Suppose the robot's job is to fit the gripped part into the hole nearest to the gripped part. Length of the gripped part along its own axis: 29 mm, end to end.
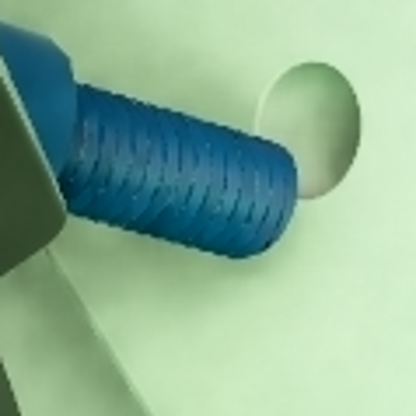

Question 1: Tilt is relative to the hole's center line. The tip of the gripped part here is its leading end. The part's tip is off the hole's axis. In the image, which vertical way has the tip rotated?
Down
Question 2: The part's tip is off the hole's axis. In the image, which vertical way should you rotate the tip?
Up
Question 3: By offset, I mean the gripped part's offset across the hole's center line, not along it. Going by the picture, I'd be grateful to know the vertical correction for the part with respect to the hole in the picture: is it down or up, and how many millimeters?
Up, 5.1 mm
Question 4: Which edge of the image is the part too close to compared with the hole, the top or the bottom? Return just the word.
bottom
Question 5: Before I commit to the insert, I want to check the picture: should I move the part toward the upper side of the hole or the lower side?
Move it toward the upper side in the picture.
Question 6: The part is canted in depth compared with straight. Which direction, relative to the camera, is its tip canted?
Toward the camera
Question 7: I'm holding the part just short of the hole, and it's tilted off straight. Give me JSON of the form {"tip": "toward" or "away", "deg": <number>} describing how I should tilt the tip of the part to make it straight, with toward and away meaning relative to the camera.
{"tip": "away", "deg": 8}
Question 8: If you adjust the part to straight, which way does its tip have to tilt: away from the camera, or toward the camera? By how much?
Away from the camera, 8 degrees
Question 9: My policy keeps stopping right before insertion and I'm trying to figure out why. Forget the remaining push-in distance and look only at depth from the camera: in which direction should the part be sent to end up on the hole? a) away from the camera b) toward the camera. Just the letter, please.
b
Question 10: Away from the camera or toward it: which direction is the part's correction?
Toward the camera.
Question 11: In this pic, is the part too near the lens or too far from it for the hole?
Too far
